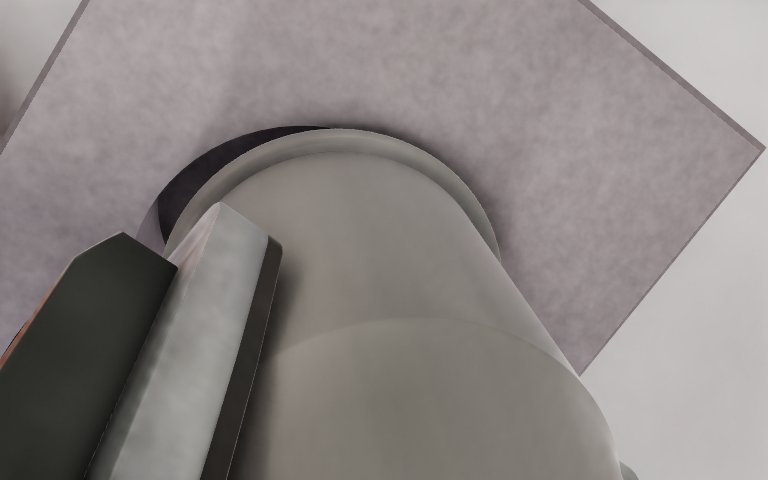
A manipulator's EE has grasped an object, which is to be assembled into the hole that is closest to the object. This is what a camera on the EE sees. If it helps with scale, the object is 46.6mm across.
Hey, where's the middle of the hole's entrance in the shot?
(302,291)
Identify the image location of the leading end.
(333,292)
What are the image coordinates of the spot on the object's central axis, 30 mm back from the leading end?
(364,409)
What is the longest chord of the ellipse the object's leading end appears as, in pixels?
336 px
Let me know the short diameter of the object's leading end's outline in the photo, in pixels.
305 px
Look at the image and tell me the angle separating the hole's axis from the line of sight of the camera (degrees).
24.2 deg
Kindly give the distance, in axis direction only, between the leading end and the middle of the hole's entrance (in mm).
3 mm
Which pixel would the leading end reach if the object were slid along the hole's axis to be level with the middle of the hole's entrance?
(331,282)
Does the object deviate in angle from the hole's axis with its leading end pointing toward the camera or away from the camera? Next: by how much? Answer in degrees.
away, 0.4 deg
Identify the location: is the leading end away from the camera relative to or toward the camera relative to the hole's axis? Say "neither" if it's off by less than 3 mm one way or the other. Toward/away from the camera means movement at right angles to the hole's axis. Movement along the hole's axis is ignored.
neither
